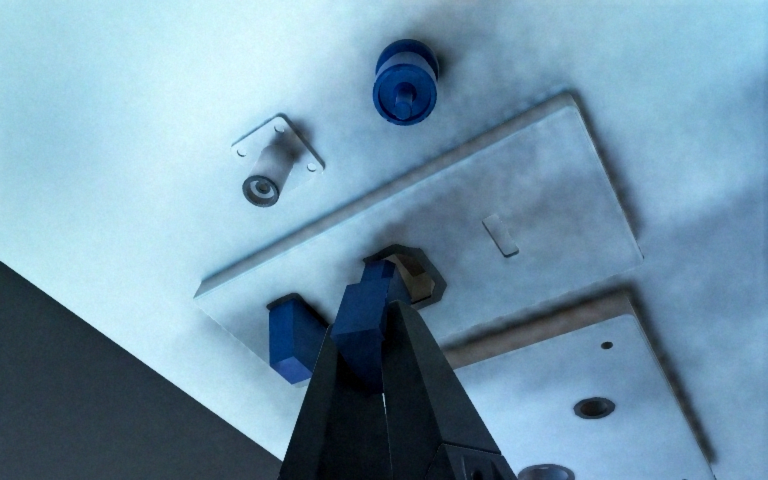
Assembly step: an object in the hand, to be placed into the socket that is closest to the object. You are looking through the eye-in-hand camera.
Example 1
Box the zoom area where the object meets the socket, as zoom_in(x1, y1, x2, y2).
zoom_in(300, 210, 500, 410)
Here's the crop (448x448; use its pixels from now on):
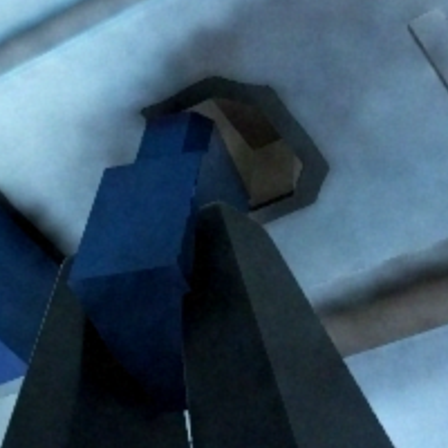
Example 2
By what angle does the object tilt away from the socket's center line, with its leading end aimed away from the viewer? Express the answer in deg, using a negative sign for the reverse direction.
1
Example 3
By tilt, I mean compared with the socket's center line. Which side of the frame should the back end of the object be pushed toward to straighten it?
Right
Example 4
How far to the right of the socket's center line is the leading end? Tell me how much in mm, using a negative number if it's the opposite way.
-5.0
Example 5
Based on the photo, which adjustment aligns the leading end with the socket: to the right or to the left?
right
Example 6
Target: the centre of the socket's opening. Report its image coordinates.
(246, 152)
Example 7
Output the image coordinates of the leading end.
(202, 165)
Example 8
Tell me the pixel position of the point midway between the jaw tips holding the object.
(160, 242)
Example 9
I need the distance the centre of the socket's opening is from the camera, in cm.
13.3 cm
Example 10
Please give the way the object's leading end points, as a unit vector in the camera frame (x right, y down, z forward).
[0.16, -0.60, 0.79]
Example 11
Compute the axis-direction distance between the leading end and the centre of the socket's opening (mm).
3.5
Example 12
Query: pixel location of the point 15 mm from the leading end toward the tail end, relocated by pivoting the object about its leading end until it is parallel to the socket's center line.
(193, 261)
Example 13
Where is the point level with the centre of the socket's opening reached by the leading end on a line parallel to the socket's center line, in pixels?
(204, 146)
